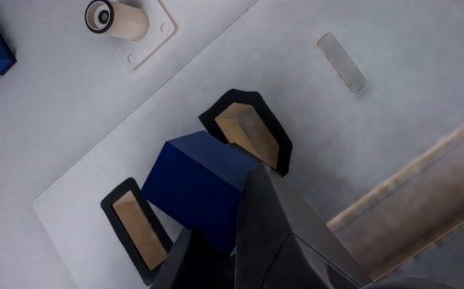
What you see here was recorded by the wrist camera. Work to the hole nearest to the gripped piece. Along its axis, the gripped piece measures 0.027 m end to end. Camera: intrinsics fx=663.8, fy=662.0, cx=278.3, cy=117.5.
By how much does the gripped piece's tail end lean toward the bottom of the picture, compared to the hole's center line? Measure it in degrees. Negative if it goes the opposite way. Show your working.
Leading end at (249, 172)
20 mm back along its center line: (212, 191)
If it were straight, that would be at (204, 179)
The difference has a component of 12.9 px toward the bottom of the picture
At about 5.24 px/mm, that's 12.9 / 5.24 = 2.5 mm
Its tail end leans asin(2.5 / 20) = 7° that way, so its leading end points toward the top of the picture
Final answer: 7
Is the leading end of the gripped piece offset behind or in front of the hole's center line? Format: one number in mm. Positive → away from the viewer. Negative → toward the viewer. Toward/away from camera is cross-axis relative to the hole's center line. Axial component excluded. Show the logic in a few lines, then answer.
Leading end at (249, 172), hole at (249, 138)
Gap along the axis ≈ 3.5 mm
Pushed straight in, it lands at (256, 171)
Its miss has a component of 4.1 px toward the viewer
Scale that way ≈ 4.03 px/mm
Offset = 4.1 / 4.03 = 1.0 mm
Final answer: -1.0
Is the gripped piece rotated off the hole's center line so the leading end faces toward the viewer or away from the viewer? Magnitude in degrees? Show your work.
Leading end at (249, 172)
20 mm back along its center line: (212, 191)
If it were straight, that would be at (204, 179)
The difference has a component of 5.9 px toward the viewer
At about 4.59 px/mm, that's 5.9 / 4.59 = 1.3 mm
Its tail end leans asin(1.3 / 20) = 4° that way, so its leading end points away from the viewer
Final answer: Away, 4°
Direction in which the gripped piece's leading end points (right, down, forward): [0.32, -0.10, 0.94]
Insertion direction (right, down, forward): [0.39, 0.01, 0.92]
